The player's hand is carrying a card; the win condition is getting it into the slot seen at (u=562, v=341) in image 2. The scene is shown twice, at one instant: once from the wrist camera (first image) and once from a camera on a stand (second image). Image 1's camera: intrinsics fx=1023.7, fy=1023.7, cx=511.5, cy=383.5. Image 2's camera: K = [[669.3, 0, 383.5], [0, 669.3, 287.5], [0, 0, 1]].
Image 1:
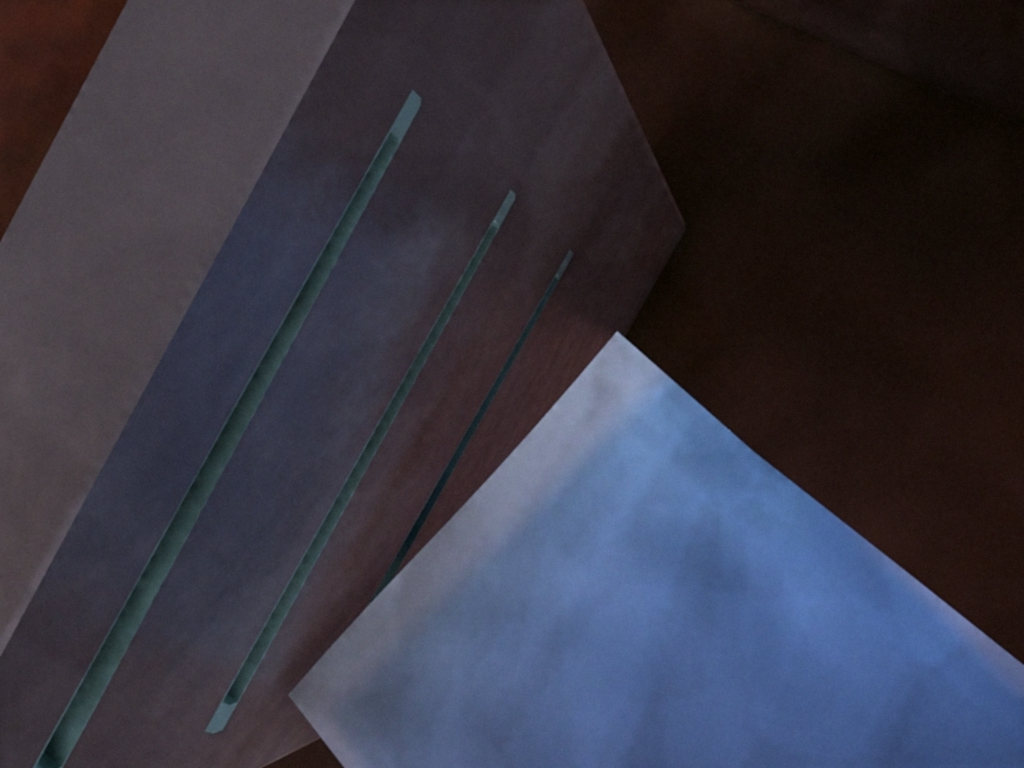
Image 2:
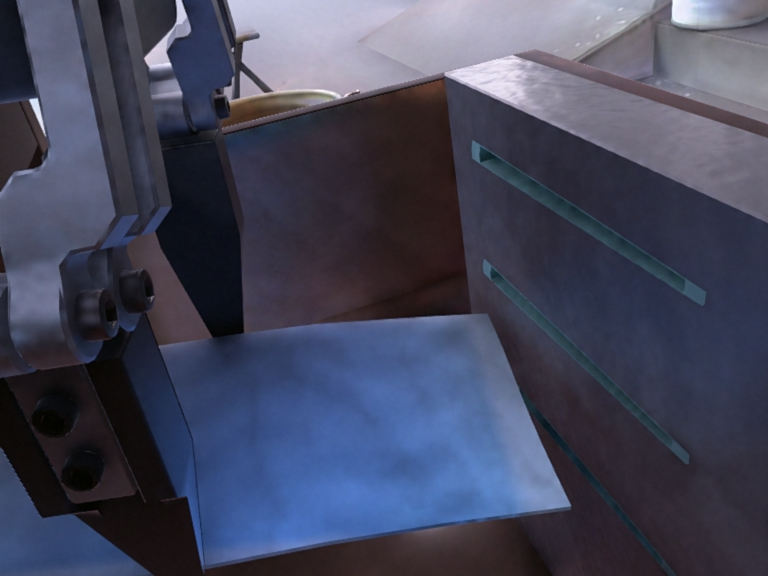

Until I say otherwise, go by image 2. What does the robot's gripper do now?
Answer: Tilt the card's rear end 13.2° toward the bottom of the picture and 7.5° nearer to the camera, pivoting on its leading end. Move the card 8 mm toward the top of the picture and 10 mm nearer to the camera. Then push it straight in.
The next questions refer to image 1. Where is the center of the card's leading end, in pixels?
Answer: [445, 515]
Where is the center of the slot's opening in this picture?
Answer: [361, 467]
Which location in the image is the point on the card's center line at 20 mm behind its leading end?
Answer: [540, 622]
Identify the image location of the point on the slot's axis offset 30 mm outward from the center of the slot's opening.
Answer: [552, 589]
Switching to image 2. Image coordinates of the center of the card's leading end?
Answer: [523, 392]
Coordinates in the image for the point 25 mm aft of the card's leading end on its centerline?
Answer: [419, 404]
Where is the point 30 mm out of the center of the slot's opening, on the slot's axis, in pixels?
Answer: [442, 384]
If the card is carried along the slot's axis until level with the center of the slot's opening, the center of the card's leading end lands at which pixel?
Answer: [559, 379]
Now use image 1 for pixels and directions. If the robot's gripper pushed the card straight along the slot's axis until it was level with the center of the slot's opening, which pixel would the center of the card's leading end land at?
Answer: [391, 480]
